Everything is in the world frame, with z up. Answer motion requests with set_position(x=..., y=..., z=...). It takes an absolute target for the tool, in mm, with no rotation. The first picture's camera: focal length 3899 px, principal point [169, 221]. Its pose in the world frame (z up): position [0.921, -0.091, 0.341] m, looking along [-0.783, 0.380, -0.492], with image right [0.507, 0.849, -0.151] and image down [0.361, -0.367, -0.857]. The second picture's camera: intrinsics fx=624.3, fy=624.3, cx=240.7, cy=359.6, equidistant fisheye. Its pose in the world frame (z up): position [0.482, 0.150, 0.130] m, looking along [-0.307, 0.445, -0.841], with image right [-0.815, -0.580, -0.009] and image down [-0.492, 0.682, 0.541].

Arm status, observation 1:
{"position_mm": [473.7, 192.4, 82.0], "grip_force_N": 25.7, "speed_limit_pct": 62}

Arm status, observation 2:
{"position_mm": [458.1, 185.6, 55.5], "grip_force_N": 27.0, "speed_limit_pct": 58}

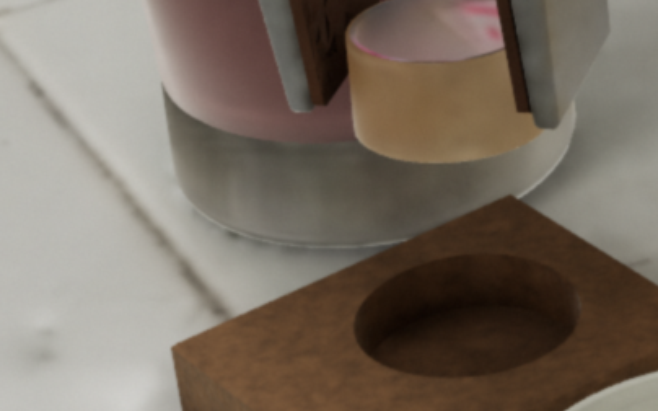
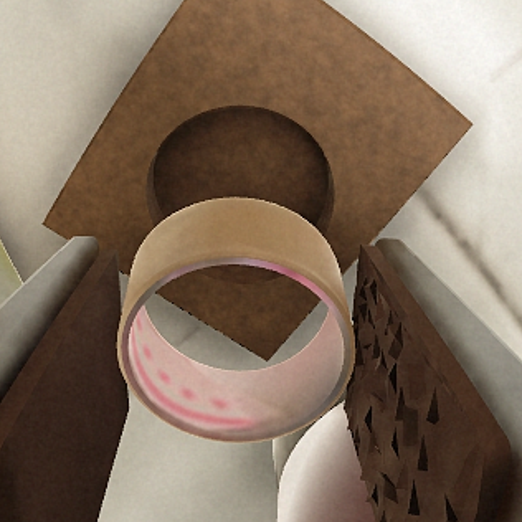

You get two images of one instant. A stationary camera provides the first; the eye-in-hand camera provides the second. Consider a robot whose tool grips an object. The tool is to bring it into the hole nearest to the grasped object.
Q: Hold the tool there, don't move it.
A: set_position(x=458.1, y=185.6, z=55.5)
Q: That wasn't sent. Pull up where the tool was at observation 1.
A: [473.7, 192.4, 82.0]
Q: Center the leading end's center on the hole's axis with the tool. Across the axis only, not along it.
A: set_position(x=460.4, y=181.9, z=55.5)
